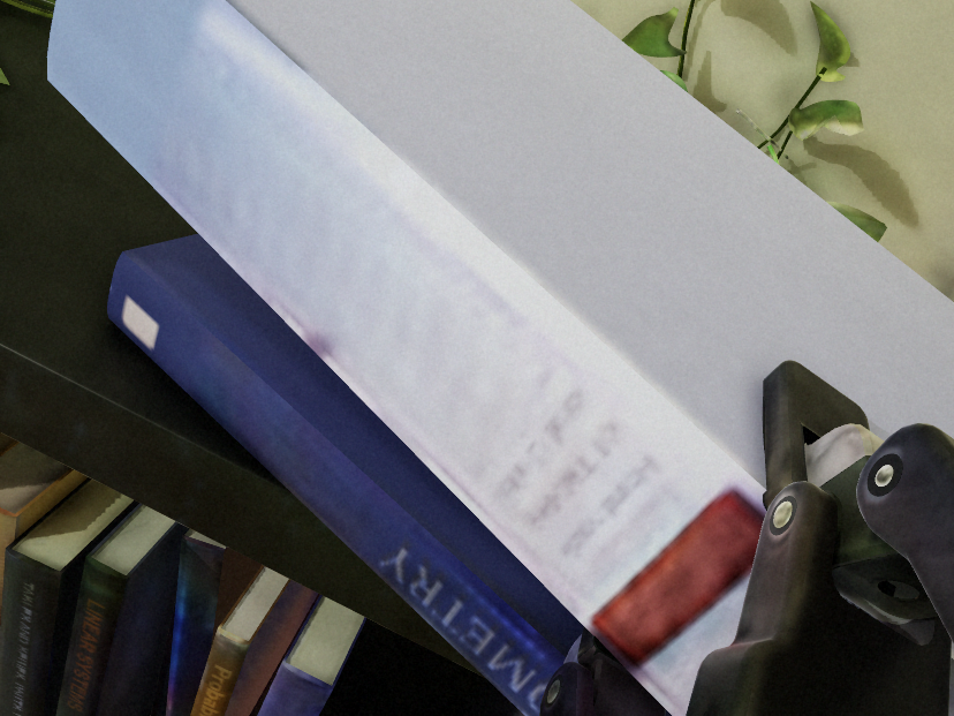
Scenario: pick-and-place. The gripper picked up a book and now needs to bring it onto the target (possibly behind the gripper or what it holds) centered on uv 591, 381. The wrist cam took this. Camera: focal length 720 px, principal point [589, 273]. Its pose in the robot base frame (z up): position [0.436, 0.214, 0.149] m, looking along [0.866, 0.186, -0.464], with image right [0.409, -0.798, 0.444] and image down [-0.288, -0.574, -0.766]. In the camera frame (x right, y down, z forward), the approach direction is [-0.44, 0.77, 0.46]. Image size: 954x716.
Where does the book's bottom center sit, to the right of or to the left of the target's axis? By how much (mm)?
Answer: left, 20.5 mm

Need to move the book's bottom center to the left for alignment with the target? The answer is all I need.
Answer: no

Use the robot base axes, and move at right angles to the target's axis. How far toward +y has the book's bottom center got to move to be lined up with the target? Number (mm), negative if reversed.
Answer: -16.2

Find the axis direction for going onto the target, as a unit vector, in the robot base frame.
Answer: [0.00, 0.00, -1.00]

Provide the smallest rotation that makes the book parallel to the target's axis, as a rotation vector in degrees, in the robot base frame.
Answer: [-5, -1, 0]

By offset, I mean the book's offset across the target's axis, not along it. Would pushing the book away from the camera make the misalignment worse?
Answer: No

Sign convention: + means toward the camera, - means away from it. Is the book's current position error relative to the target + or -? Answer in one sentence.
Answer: The error is +.

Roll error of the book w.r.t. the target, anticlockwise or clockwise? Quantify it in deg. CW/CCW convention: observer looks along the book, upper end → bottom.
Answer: clockwise, 1°

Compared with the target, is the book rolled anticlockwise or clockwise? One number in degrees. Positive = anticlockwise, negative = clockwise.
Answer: -1

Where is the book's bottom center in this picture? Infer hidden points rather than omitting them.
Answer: [580, 288]

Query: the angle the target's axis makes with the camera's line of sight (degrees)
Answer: 55°

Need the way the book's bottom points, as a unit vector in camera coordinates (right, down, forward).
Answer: [-0.52, 0.72, 0.46]

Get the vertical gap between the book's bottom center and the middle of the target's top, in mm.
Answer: 46.8 mm

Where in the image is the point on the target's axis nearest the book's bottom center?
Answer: [648, 290]

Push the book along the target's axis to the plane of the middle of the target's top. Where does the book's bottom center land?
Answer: [524, 386]

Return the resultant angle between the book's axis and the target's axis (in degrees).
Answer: 5°
